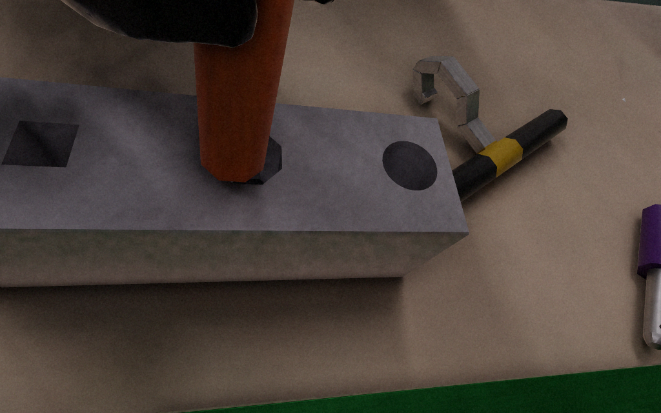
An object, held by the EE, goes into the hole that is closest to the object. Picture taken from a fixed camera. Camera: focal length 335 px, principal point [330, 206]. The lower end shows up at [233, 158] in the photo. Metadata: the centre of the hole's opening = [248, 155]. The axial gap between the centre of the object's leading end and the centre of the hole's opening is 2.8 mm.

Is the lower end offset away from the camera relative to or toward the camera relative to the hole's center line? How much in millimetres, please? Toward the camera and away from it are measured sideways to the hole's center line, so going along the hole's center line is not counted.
Toward, 2.8 mm
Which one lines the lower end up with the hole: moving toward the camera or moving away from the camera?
Away
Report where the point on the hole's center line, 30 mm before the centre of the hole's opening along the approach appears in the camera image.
[249, 65]
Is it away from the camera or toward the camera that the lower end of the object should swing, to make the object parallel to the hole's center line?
Away
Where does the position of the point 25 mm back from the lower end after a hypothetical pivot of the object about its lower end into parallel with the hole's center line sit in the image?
[228, 83]
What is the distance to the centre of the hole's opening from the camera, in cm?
9.4 cm
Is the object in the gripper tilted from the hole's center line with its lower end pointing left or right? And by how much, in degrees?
Left, 4°
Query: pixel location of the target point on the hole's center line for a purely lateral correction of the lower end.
[248, 149]
